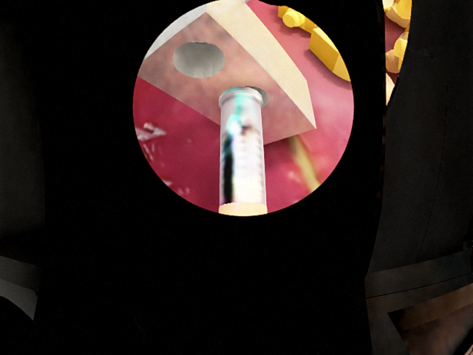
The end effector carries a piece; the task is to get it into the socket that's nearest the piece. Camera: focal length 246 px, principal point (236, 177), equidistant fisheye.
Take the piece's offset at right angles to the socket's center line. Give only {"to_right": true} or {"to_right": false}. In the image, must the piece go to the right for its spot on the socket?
{"to_right": true}
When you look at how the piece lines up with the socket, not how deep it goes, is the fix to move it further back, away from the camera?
Yes
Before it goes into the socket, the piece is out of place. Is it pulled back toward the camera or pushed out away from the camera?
Pulled back
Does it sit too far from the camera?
No.
